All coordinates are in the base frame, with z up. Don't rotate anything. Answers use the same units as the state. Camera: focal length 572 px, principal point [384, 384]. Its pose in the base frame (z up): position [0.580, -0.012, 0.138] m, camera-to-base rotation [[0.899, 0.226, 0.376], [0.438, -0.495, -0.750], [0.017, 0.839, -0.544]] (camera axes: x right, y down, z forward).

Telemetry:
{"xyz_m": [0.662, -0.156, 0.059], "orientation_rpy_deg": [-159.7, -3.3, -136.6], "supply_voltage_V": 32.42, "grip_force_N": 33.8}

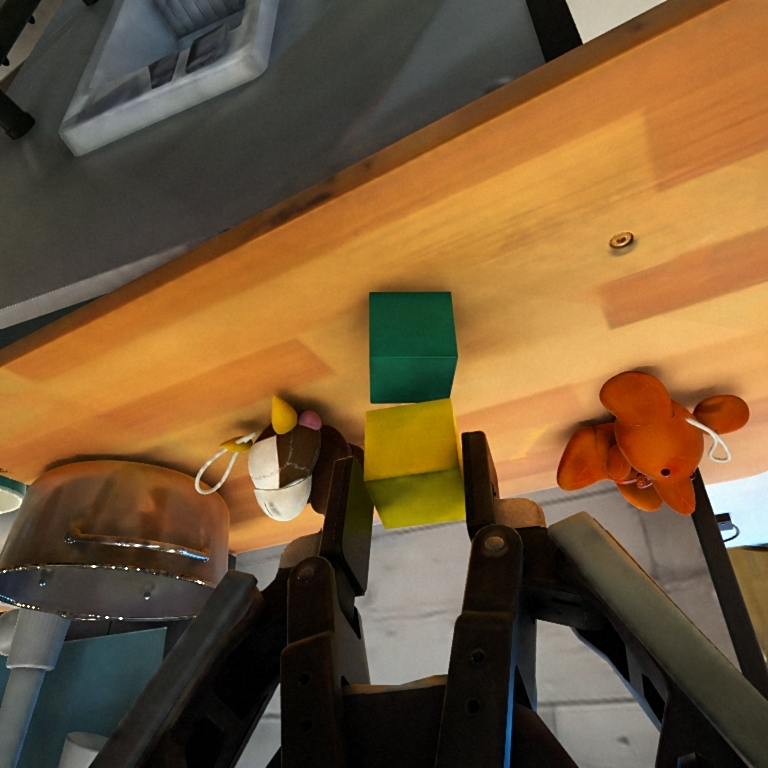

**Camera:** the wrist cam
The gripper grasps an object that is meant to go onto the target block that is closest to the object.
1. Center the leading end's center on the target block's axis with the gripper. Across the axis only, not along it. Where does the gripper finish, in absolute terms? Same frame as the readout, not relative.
[0.656, -0.146, 0.059]

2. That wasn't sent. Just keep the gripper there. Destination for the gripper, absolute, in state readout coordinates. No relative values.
[0.662, -0.156, 0.059]
